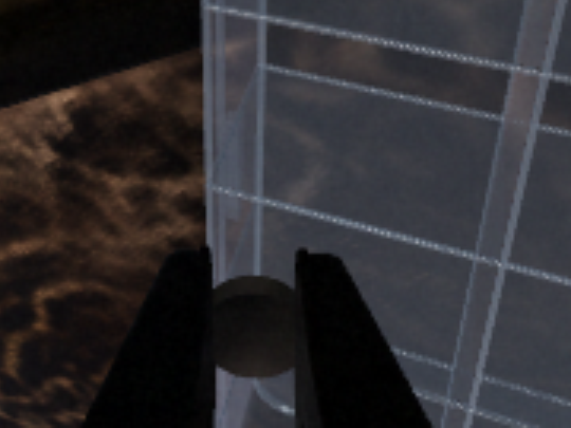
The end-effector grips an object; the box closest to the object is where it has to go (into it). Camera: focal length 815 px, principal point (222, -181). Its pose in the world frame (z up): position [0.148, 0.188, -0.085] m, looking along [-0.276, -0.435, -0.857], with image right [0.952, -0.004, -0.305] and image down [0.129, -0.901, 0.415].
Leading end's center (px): (254, 308)
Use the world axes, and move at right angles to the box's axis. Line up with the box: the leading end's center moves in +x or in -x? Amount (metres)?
0.009 m +x
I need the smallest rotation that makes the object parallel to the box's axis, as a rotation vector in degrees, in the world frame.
[9, -15, 0]
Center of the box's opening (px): (341, 299)
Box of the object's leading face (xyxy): [202, 266, 307, 349]
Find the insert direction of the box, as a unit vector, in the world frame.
[0.00, 0.00, -1.00]
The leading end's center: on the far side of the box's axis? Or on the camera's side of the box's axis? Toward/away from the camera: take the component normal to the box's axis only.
Far side
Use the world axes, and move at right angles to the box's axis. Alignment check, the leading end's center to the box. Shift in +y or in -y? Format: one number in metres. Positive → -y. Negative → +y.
-0.003
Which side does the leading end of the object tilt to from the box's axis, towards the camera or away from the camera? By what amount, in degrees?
11.0° away
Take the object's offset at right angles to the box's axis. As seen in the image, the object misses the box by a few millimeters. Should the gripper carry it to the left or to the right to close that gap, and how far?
To the right, 9 mm
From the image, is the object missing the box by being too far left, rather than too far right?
Yes
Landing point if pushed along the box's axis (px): (259, 291)
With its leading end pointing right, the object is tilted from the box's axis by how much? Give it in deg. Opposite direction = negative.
-13.5
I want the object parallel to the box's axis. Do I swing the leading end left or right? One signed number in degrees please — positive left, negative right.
-13.5
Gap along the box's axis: 0.002 m
